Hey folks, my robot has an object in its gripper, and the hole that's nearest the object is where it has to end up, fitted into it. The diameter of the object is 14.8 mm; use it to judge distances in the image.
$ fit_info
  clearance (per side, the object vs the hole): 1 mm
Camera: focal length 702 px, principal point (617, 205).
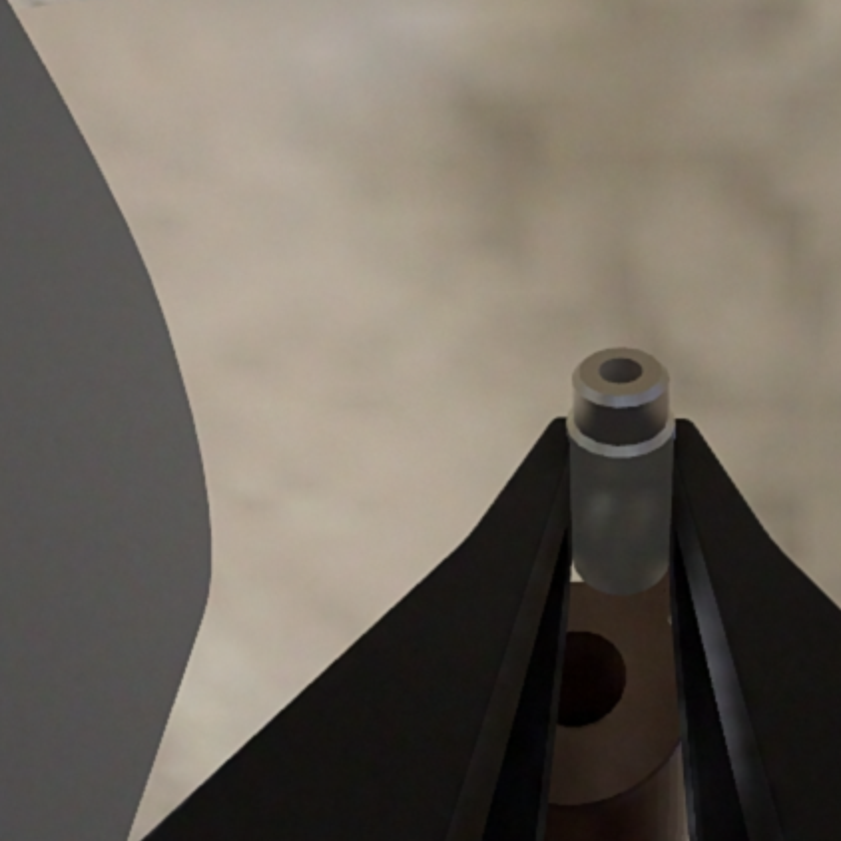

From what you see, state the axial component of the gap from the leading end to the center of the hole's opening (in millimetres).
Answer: 29 mm
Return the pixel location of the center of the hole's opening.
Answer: (576, 675)
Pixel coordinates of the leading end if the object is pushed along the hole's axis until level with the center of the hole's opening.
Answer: (622, 698)
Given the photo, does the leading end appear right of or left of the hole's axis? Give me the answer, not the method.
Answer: right
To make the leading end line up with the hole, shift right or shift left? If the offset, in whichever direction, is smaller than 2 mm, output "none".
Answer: left
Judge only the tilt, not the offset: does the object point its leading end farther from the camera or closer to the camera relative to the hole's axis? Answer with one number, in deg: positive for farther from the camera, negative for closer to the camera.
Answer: 2
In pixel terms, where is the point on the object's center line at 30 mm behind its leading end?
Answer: (620, 395)
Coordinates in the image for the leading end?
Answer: (621, 561)
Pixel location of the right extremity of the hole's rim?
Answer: (626, 672)
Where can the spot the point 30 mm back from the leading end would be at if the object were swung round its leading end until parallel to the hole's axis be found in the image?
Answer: (619, 390)
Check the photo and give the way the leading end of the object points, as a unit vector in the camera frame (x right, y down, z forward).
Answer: [0.00, 0.93, 0.36]
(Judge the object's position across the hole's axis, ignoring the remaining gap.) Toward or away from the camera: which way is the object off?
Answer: Toward the camera
